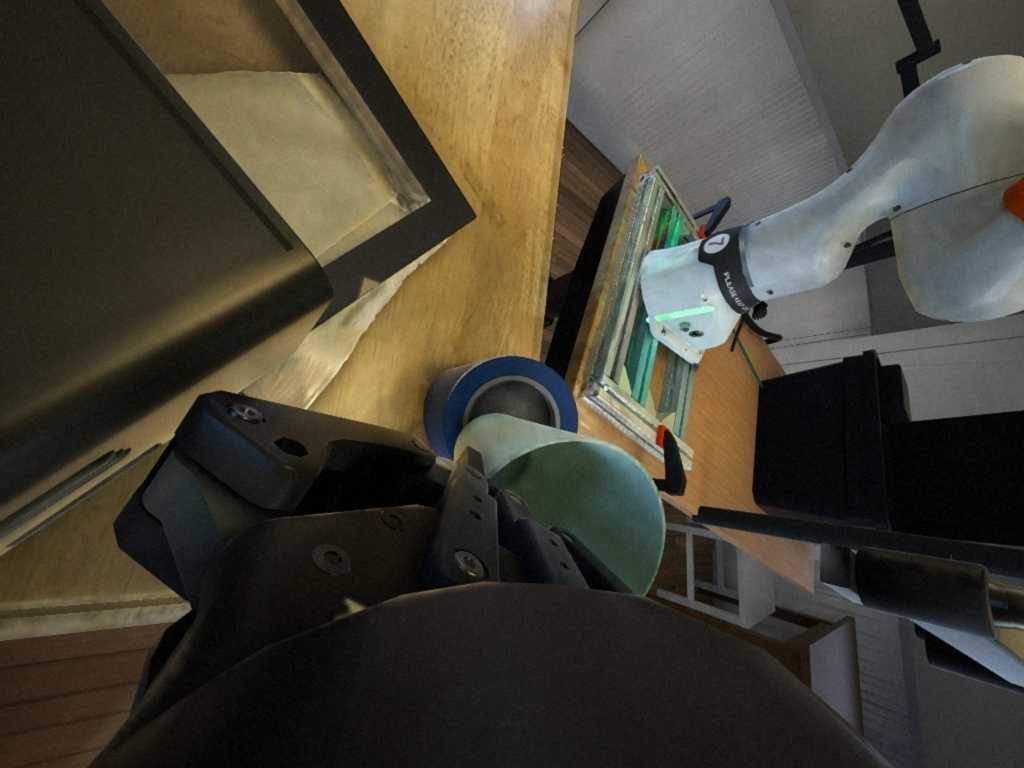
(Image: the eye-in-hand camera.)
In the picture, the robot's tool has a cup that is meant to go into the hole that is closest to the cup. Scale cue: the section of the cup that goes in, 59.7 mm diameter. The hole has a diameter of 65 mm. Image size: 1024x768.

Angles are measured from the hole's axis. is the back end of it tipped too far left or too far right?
right
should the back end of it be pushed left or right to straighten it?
left
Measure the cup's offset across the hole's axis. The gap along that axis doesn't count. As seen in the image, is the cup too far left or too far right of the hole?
Too far left
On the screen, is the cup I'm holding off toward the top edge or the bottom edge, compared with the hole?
bottom
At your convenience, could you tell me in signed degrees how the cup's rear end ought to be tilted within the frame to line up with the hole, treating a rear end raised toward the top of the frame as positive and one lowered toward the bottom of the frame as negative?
+2°
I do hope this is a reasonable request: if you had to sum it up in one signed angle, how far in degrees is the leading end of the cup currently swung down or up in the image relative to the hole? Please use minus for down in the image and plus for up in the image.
+2°
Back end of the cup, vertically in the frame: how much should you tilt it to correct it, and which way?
2°, up
